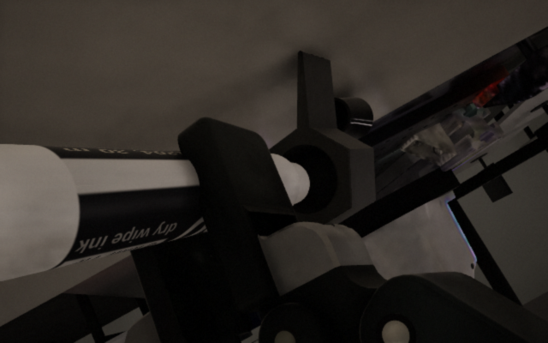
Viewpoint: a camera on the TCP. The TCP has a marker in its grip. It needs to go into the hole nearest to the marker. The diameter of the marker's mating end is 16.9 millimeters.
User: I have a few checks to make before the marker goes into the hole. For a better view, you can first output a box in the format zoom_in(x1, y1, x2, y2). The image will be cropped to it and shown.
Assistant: zoom_in(160, 50, 440, 330)
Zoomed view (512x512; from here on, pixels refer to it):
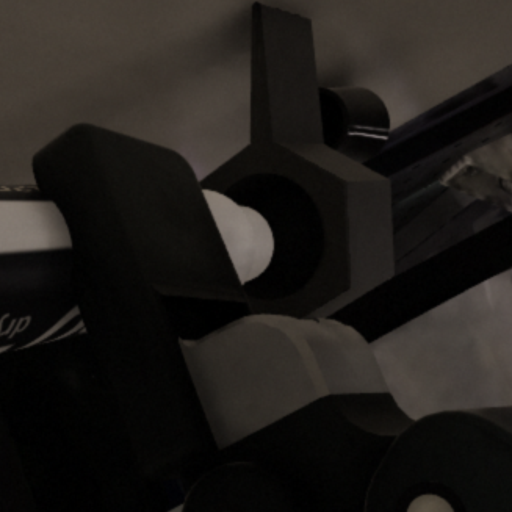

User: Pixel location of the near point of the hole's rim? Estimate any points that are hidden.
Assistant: x=323, y=228

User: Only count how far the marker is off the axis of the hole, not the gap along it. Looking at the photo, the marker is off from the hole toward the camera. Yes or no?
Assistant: Yes

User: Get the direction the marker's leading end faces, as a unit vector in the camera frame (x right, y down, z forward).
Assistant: [0.45, -0.02, 0.89]

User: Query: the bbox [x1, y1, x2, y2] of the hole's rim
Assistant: [209, 172, 323, 299]

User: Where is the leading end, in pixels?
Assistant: x=238, y=243

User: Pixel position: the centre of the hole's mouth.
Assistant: x=265, y=236

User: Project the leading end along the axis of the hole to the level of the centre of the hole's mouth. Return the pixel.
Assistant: x=279, y=238

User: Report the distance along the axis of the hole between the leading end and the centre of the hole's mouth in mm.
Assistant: 14.9 mm

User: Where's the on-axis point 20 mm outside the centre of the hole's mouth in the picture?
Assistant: x=207, y=244

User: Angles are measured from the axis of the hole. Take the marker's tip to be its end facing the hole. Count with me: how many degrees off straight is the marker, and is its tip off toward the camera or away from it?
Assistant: 3 degrees, away from the camera.

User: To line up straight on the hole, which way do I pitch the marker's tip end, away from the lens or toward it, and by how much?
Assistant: Toward the lens, 3°

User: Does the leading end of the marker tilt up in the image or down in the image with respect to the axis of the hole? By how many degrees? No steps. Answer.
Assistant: down, 1°

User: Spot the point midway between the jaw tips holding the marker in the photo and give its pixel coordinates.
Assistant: x=50, y=205

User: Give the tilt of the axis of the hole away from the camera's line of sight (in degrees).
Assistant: 27°

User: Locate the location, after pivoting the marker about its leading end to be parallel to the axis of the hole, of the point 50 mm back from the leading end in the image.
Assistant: x=31, y=273

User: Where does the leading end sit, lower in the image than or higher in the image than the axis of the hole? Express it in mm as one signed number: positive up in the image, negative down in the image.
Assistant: -0.6

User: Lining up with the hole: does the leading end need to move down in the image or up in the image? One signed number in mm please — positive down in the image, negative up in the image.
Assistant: -0.6
